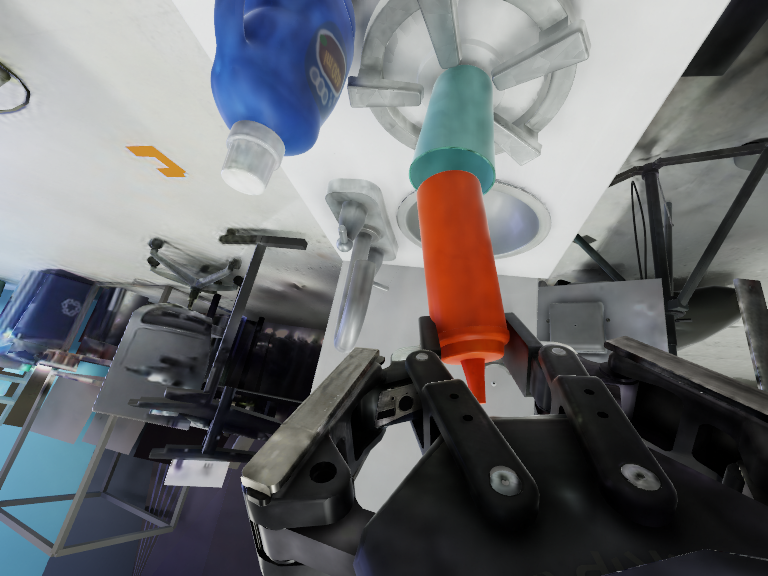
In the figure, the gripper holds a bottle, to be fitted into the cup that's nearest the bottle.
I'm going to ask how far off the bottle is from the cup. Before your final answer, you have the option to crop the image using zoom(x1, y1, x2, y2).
zoom(220, 70, 630, 480)
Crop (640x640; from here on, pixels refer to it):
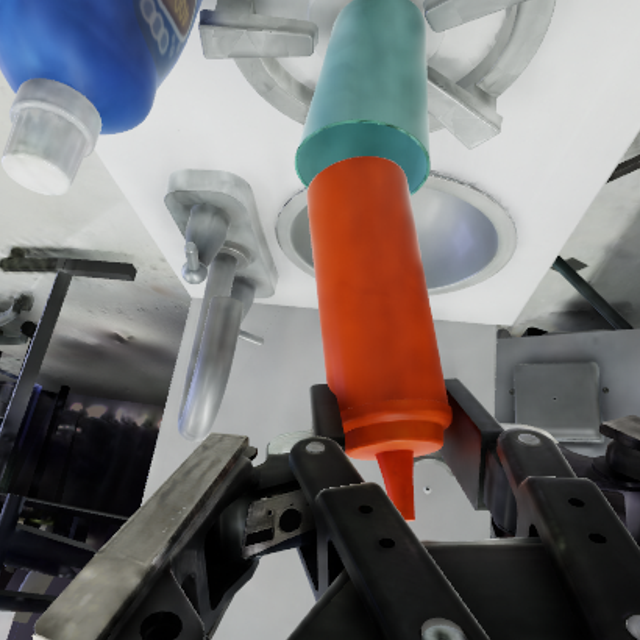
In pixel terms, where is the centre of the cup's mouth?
(360, 169)
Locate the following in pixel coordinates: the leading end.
(355, 189)
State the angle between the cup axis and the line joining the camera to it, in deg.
52°
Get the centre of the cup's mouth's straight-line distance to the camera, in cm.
21.1 cm
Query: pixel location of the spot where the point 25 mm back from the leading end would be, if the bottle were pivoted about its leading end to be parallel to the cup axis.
(347, 251)
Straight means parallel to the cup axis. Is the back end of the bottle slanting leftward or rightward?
It slants rightward.
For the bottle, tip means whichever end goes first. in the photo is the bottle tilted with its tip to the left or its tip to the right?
left
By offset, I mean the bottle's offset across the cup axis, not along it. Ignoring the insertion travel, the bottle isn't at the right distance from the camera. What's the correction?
Move it farther from the camera.
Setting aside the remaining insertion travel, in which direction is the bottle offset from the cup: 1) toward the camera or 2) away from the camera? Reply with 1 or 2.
1
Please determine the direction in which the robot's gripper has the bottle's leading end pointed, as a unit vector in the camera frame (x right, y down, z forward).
[-0.04, -0.92, 0.40]
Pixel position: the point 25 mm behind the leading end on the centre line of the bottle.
(364, 249)
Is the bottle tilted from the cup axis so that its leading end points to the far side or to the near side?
Far side
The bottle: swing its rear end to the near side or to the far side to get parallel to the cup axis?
Far side
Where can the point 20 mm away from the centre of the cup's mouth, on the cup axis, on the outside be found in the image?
(353, 215)
